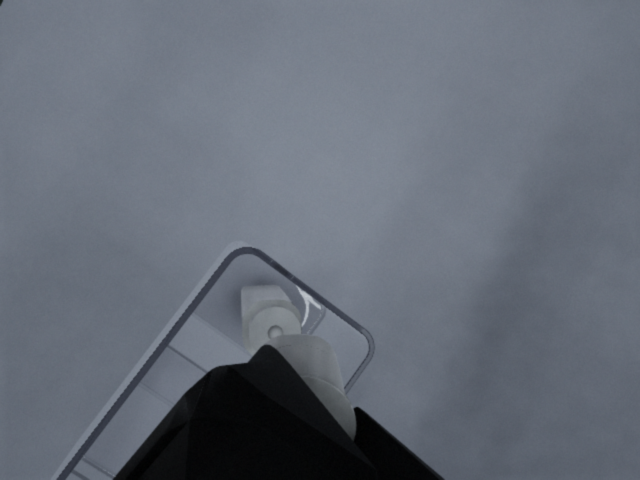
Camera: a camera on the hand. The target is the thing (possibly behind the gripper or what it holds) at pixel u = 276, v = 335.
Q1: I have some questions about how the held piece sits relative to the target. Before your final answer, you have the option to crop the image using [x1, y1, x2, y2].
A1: [220, 280, 350, 410]
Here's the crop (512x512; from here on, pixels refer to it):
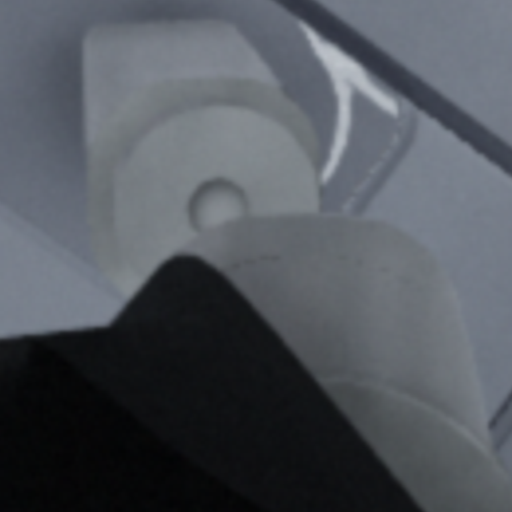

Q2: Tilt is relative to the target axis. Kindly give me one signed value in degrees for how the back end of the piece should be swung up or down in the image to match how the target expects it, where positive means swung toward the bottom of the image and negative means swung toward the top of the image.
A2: -13°

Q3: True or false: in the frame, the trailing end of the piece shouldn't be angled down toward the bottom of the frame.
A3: True

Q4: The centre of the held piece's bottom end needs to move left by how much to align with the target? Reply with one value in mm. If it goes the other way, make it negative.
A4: 1.6

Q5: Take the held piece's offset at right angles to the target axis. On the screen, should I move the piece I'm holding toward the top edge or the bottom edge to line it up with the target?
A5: top

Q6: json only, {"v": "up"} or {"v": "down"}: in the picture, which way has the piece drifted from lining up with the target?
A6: {"v": "down"}

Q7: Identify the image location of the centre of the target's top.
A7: x=221, y=217

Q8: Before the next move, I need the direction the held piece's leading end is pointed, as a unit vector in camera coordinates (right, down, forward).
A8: [-0.06, -0.25, 0.97]

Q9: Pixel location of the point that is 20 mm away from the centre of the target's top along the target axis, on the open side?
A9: x=245, y=268

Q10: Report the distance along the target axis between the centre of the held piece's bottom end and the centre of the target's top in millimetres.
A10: Hard to tell from nearly end-on: probably 36 to 55 mm. A side view would help.

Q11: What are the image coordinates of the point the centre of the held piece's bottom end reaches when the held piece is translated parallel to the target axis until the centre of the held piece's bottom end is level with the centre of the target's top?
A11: x=239, y=233
